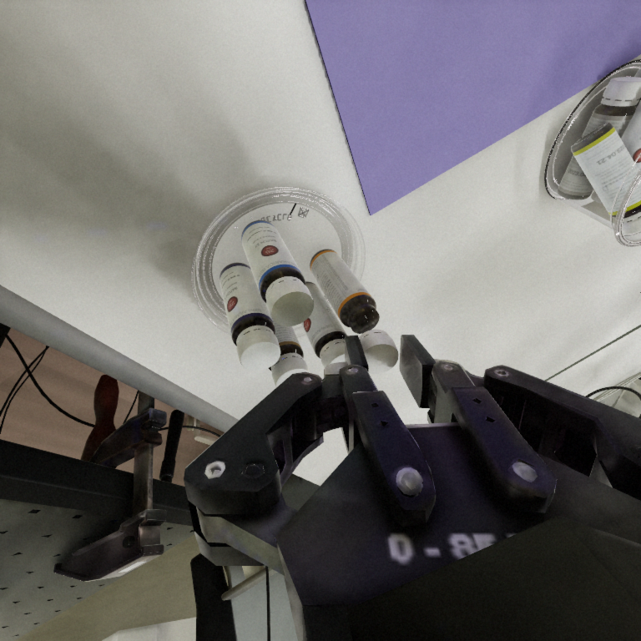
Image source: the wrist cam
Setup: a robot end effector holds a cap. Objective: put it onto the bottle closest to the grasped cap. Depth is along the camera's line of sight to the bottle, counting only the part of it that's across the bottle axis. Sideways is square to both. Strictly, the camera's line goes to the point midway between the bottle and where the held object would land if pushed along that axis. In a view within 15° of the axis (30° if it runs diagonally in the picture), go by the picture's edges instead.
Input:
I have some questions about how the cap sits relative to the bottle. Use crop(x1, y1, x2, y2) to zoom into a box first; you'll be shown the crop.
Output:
crop(330, 290, 430, 390)
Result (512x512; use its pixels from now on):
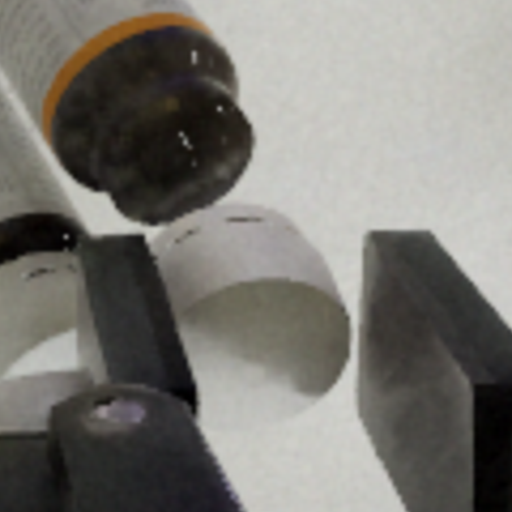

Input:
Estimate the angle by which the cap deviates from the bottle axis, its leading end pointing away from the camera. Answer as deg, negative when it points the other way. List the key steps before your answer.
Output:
If it were straight, the cap would be seen about 55° from end-on
It's seen about 41° from end-on
Its rear end leans 55 - 41 = 14° towards the camera, so its leading end points away from the camera
Final answer: 14

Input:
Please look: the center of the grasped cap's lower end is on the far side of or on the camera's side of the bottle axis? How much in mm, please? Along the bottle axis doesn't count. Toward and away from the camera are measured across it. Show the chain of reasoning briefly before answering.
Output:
Leading end at (221, 278), bottle at (183, 166)
Gap along the axis ≈ 14.3 mm
Pushed straight on, it lands at (164, 193)
Its miss has a component of 12.1 px away from the camera
Scale that way ≈ 5.46 px/mm
Offset = 12.1 / 5.46 = 2.2 mm
Final answer: Far side, 2.2 mm

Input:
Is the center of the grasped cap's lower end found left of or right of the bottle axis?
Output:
Left
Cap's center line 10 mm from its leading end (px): (245, 336)
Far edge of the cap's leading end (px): (258, 337)
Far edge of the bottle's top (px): (210, 207)
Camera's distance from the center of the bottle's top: 18.6 cm
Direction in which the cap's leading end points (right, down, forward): [-0.11, -0.56, 0.82]
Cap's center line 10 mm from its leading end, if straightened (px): (265, 342)
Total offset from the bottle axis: 4.2 mm
